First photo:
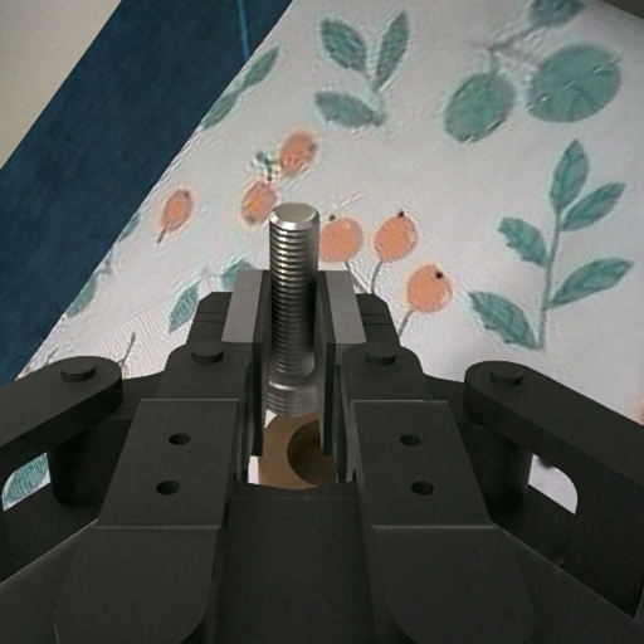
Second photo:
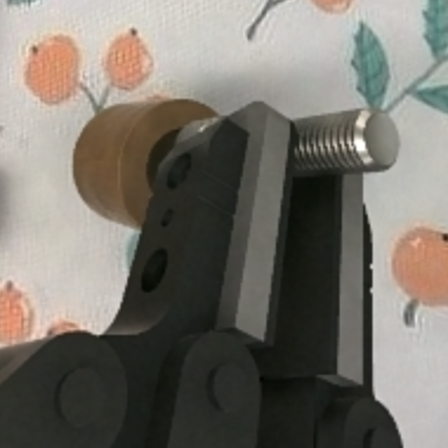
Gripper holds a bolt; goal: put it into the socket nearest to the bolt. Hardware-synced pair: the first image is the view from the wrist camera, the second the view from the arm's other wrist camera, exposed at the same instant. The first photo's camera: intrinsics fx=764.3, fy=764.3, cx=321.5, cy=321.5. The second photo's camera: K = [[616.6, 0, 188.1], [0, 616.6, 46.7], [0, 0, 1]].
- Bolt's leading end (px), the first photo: [292, 394]
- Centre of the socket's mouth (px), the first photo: [327, 452]
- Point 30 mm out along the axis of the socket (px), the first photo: [334, 377]
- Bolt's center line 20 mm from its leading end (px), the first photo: [293, 329]
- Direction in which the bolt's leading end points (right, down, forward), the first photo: [-0.04, 0.76, 0.65]
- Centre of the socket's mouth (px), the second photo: [183, 169]
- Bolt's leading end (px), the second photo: [201, 157]
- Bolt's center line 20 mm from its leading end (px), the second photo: [259, 151]
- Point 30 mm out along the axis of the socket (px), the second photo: [251, 178]
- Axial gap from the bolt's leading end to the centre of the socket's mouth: 24 mm
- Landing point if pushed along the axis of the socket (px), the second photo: [153, 153]
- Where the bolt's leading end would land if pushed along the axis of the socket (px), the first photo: [290, 452]

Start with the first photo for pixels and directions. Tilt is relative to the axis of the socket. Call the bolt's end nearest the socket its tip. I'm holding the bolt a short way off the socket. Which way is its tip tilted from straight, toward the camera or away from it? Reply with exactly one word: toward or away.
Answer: toward

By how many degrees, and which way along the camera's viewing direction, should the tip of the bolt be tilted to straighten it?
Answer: 6° away from the camera

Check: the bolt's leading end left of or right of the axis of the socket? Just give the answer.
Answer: Left

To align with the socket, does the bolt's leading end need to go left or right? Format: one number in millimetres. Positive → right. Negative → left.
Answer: 9

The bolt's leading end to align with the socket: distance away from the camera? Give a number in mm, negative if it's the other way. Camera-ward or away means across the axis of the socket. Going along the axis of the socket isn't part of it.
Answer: 1

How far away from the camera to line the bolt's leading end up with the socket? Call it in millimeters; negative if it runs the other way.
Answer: 1

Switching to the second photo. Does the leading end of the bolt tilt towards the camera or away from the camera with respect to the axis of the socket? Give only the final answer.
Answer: Towards
